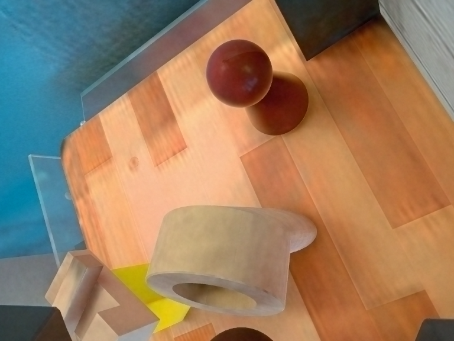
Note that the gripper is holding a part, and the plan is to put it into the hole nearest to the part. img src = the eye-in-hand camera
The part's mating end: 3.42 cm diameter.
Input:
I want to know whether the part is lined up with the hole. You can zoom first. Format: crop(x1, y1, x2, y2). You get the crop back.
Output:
crop(120, 81, 380, 341)
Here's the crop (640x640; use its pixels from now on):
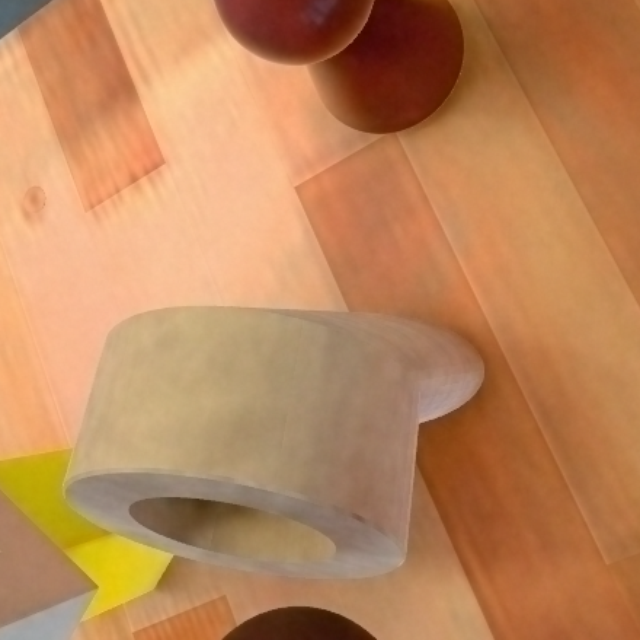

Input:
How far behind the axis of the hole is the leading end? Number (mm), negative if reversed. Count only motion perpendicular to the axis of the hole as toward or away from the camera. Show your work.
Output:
Leading end at x=308, y=608, hole at x=231, y=531
Gap along the axis ≈ 11.0 mm
Pushed straight in, it lands at x=318, y=540
Its miss has a component of 8.0 px toward the viewer
Scale that way ≈ 1.43 px/mm
Offset = 8.0 / 1.43 = 5.6 mm
Final answer: -5.6

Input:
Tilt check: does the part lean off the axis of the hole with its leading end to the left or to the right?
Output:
Left

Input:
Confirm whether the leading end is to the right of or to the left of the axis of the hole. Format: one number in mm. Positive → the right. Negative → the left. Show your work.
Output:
Leading end at x=308, y=608, hole at x=231, y=531
Gap along the axis ≈ 11.0 mm
Pushed straight in, it lands at x=318, y=540
Its miss has a component of 87.2 px to the right
Scale that way ≈ 5.85 px/mm
Offset = 87.2 / 5.85 = 14.9 mm
Final answer: +14.9
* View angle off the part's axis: 79 deg
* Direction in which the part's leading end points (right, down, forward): [0.10, -0.84, 0.54]
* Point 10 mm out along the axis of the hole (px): x=220, y=591
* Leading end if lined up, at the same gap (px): x=218, y=597
